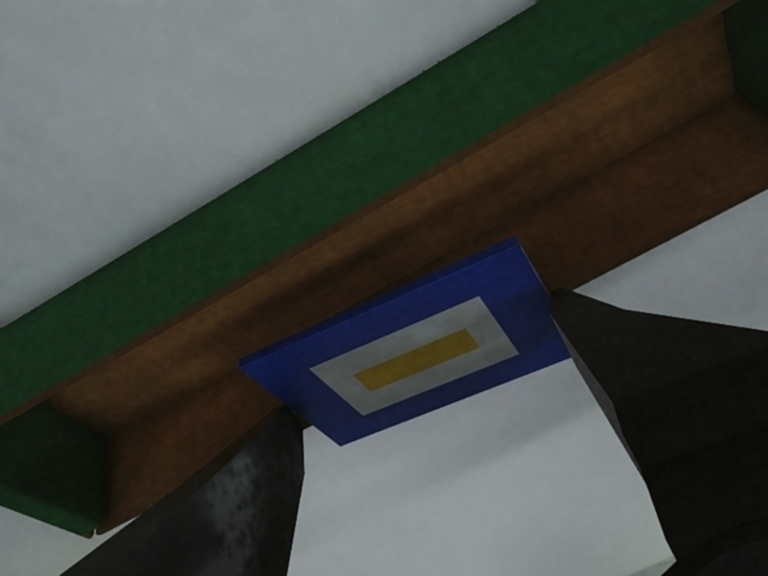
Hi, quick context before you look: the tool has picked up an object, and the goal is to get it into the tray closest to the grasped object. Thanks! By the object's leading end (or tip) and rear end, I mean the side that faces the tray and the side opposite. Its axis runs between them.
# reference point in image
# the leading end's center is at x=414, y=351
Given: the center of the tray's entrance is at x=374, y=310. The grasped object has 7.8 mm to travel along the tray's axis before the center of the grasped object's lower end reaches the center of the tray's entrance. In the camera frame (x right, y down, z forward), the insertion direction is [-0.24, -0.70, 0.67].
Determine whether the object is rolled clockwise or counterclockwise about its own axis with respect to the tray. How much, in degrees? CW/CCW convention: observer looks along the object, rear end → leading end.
1 degree counterclockwise
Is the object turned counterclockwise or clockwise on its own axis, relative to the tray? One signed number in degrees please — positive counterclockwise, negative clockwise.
1
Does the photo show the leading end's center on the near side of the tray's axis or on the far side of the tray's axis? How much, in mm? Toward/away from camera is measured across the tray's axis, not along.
10.0 mm to the far side
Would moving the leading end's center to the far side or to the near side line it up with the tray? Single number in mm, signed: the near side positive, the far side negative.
10.0
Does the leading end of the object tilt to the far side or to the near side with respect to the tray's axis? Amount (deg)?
0 degrees
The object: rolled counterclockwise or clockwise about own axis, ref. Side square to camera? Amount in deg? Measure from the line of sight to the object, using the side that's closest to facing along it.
20 degrees counterclockwise
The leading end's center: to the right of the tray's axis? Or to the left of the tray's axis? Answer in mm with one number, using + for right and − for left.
5.9
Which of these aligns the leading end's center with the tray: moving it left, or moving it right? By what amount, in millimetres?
5.9 mm left
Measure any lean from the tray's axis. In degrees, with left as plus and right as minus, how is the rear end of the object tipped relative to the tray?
+7°
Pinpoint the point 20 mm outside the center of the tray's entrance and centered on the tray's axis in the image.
x=395, y=375
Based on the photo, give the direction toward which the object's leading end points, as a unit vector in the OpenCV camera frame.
[-0.11, -0.74, 0.67]
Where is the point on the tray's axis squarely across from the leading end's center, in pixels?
x=382, y=334
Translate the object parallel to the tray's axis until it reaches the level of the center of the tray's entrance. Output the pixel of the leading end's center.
x=405, y=327
